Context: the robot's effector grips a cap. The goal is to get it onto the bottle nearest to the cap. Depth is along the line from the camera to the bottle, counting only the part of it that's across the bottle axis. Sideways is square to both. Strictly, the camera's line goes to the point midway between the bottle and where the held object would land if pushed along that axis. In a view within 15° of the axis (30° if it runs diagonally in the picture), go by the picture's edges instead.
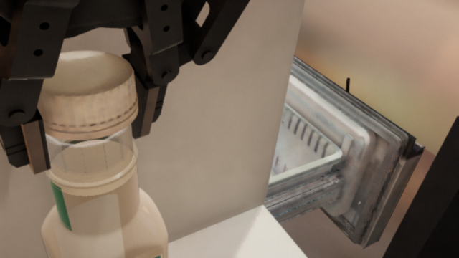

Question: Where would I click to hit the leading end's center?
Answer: [88, 111]
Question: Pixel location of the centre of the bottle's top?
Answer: [85, 121]
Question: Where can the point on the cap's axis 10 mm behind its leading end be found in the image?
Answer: [84, 90]
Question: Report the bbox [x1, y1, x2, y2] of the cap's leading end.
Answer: [34, 87, 138, 140]
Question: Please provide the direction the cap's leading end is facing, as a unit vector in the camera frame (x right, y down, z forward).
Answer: [-0.07, 0.81, 0.58]
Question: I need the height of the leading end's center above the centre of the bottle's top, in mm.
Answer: 8.2 mm
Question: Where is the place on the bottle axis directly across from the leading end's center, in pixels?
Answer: [83, 105]
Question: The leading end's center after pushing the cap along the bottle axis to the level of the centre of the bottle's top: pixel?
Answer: [90, 127]
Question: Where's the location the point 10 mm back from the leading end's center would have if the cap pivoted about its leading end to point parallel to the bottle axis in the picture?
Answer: [84, 90]
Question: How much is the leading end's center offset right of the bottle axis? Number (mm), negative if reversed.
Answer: +1.6
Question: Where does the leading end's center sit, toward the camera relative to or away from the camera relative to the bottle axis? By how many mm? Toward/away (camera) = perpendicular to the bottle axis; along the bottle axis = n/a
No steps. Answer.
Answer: Toward, 4.9 mm
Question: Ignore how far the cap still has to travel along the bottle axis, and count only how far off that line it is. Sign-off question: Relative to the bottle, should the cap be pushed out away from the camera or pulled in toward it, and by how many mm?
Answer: Out away from the camera, 4.9 mm
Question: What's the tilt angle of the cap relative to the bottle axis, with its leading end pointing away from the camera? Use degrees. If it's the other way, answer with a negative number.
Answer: -1
